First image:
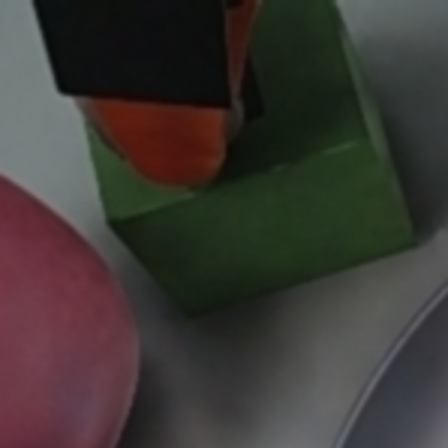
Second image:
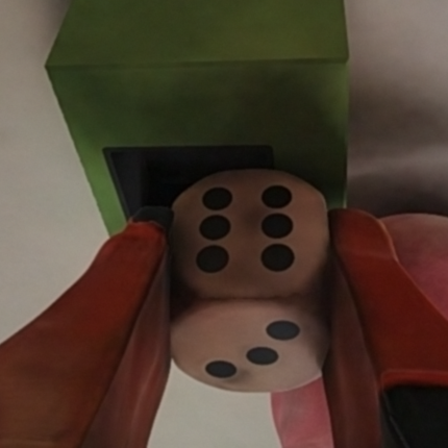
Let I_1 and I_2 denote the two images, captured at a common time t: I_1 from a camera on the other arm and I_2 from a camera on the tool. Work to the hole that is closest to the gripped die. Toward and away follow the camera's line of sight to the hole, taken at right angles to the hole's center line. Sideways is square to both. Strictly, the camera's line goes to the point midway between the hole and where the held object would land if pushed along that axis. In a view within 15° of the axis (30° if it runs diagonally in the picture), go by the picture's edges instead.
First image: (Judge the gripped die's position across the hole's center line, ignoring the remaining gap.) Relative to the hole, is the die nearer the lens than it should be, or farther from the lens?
Nearer

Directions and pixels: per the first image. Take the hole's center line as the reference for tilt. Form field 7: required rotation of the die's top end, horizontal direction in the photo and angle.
Left, 4°

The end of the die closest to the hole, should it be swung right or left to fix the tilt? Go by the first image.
It should be swung right.

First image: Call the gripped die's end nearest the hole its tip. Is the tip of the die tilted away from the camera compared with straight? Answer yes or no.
yes
